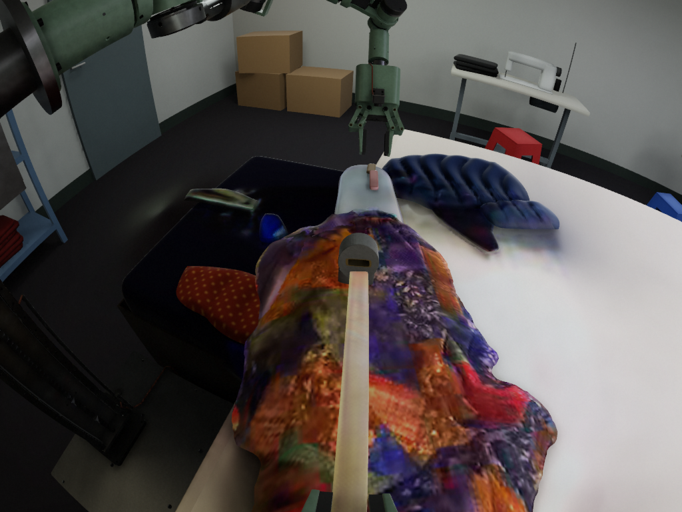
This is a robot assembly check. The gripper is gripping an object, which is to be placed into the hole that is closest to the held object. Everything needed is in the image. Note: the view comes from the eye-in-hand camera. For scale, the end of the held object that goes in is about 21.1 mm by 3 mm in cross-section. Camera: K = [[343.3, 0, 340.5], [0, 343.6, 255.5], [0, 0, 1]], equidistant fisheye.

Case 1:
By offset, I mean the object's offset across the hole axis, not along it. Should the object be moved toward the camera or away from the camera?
away from the camera
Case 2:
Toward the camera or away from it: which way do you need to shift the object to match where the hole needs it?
Away
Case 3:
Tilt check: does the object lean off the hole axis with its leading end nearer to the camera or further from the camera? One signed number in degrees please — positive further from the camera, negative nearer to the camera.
-1
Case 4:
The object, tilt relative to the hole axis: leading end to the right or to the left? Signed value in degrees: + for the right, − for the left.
+1
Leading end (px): [359, 272]
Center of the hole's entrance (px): [358, 262]
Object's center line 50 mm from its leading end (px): [358, 298]
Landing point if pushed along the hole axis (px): [359, 259]
